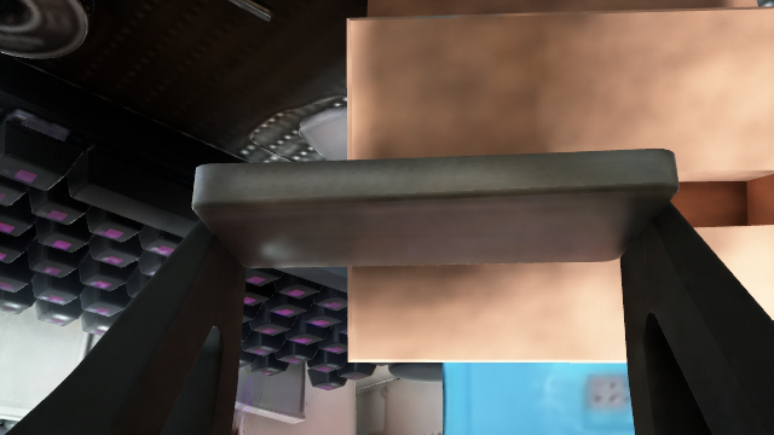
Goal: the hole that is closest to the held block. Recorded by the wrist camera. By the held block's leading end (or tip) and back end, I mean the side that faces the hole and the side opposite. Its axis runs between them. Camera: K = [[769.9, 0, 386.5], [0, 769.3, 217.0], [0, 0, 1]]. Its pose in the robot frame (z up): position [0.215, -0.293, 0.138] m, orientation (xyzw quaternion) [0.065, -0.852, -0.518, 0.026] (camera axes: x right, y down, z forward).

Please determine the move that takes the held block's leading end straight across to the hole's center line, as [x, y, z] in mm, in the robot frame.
[-28.7, -9.4, -7.7]
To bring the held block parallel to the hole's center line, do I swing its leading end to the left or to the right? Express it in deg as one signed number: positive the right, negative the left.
0
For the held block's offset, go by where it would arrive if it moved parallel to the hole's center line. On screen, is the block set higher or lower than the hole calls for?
lower
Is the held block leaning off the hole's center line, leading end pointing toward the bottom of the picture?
Yes
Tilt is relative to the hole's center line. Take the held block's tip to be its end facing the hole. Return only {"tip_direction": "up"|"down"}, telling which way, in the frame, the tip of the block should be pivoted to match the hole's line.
{"tip_direction": "up"}
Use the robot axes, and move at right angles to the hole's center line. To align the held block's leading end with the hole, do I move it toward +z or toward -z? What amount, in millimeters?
-z, 8 mm
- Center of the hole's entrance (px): [605, 203]
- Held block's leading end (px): [428, 252]
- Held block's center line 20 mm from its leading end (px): [425, 205]
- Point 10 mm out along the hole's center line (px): [619, 198]
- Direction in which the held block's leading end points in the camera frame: [0.07, 0.34, 0.94]
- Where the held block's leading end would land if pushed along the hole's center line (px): [430, 254]
